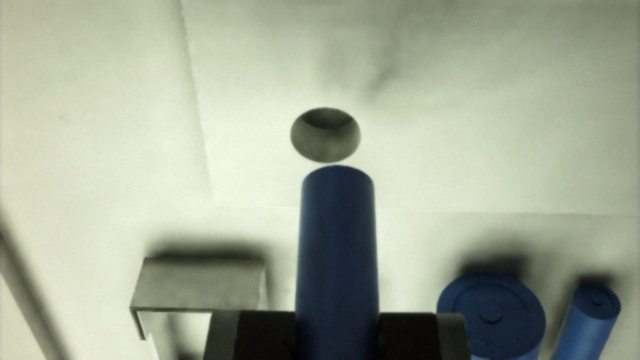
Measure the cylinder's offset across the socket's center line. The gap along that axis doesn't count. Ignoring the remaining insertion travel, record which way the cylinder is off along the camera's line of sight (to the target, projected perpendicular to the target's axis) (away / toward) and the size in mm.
Toward, 2.2 mm

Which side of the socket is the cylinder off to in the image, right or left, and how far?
Right, 3.2 mm

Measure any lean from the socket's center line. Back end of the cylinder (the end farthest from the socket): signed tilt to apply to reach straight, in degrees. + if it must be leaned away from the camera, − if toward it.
-7°

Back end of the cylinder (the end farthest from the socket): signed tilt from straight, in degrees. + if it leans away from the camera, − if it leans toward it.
7°
